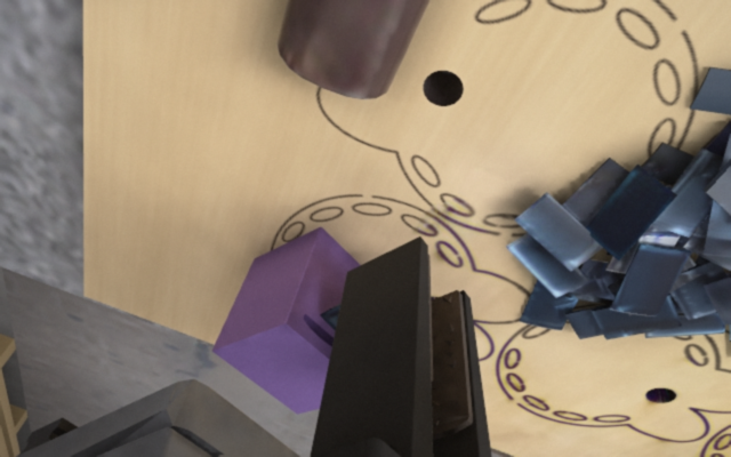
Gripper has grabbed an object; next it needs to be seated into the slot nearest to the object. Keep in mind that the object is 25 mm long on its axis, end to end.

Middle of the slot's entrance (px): (322, 334)
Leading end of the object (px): (335, 329)
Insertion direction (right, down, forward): [-0.76, 0.35, 0.55]
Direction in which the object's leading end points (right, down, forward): [-0.80, 0.48, 0.35]
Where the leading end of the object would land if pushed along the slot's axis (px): (332, 330)

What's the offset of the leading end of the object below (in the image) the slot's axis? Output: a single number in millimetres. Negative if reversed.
0

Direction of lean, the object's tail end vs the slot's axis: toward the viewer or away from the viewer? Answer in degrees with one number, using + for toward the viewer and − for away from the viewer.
-12

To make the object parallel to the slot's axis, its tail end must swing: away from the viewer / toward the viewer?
Toward

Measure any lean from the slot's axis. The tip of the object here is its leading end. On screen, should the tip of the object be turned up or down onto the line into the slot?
up

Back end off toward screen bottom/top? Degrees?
Toward screen top, 8°

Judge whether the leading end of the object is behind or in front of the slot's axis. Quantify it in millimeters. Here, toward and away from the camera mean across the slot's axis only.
5 mm behind

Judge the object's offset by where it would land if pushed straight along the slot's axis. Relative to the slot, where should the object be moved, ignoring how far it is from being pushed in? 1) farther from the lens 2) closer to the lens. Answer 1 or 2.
2
